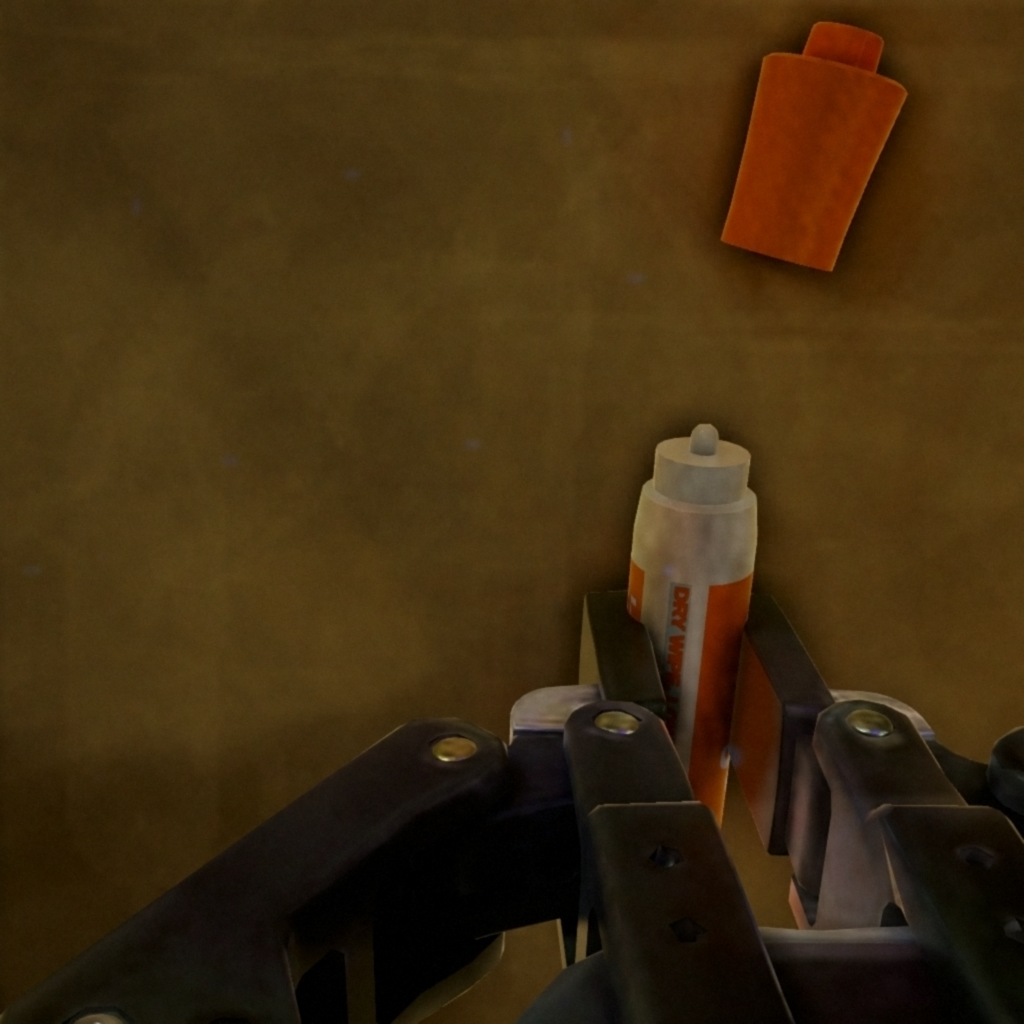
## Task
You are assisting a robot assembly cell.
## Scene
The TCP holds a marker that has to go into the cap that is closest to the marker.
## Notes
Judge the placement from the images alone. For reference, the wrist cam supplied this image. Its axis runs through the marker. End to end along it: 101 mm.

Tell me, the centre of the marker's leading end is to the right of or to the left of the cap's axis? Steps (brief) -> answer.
Leading end at (706, 424), cap at (775, 255)
Gap along the axis ≈ 23.1 mm
Pushed straight in, it lands at (761, 254)
Its miss has a component of 14.5 px to the left
Scale that way ≈ 7.7 px/mm
Offset = 14.5 / 7.7 = 1.9 mm
So: left
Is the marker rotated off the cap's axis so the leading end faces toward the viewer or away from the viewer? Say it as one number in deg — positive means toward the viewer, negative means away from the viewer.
6
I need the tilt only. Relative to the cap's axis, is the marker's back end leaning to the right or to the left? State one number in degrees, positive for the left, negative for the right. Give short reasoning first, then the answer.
Leading end at (706, 424)
30 mm back along its center line: (685, 622)
If it were straight, that would be at (641, 621)
The difference has a component of 41.7 px to the right
At about 7.05 px/mm, that's 41.7 / 7.05 = 5.9 mm
Its back end leans asin(5.9 / 30) = 11° that way, so its leading end points to the left
So: -11
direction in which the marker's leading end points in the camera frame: [0.03, -0.93, -0.38]
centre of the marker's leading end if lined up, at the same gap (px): (722, 416)
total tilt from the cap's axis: 13°
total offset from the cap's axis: 8.8 mm
